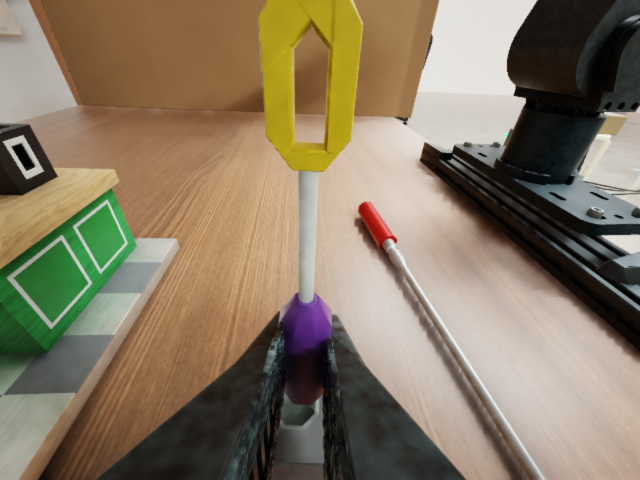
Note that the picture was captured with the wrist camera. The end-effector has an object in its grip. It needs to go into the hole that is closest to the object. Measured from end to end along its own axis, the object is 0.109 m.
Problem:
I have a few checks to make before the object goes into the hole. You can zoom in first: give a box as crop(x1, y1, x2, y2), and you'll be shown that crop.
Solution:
crop(210, 300, 390, 480)
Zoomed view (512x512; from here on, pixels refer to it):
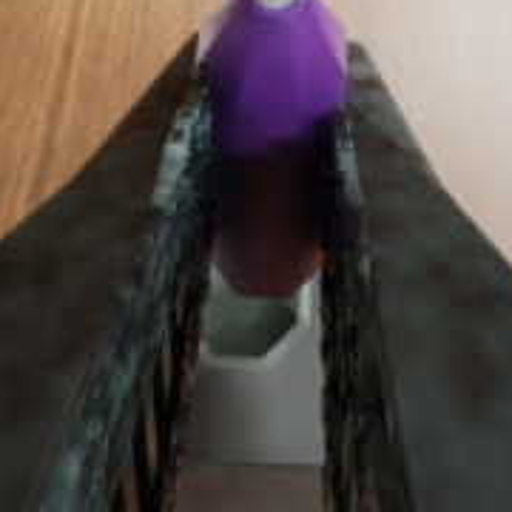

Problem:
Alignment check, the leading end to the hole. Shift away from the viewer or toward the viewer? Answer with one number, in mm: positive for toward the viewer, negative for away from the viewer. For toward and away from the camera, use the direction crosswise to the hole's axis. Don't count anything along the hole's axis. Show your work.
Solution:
Leading end at (268, 243), hole at (244, 291)
Gap along the axis ≈ 17.9 mm
Pushed straight in, it lands at (266, 305)
Its miss has a component of 14.4 px toward the viewer
Scale that way ≈ 7.53 px/mm
Offset = 14.4 / 7.53 = 1.9 mm
Answer: -1.9

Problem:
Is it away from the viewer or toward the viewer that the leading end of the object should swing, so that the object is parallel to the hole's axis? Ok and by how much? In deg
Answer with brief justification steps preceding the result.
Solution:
If it were straight, the object would be seen about 26° from end-on
It's seen about 27° from end-on
Its upper end leans 27 - 26 = 1° away from the viewer, so its leading end points toward the viewer
Answer: 1° away
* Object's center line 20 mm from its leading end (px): (270, 152)
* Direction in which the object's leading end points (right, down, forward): [-0.04, 0.83, 0.56]
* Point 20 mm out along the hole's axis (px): (243, 220)
